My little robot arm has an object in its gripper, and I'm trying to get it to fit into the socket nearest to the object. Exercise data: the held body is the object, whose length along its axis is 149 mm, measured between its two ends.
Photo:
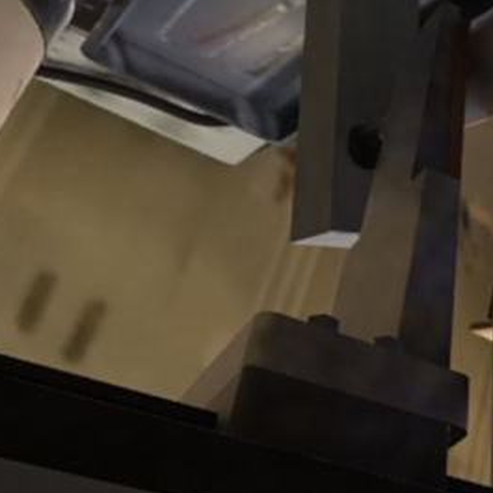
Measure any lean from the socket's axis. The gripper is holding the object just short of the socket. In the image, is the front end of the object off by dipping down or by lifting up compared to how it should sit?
down
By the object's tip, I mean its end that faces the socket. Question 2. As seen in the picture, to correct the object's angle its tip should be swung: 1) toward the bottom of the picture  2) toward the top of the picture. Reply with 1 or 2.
2
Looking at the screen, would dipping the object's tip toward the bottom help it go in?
No
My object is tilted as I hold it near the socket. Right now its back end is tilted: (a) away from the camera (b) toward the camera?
b
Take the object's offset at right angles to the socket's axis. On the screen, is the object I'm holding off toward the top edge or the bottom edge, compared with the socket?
top
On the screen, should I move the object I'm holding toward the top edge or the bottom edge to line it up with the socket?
bottom
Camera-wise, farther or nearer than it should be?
Farther
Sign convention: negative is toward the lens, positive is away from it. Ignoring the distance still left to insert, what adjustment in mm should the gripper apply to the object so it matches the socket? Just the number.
-3.1
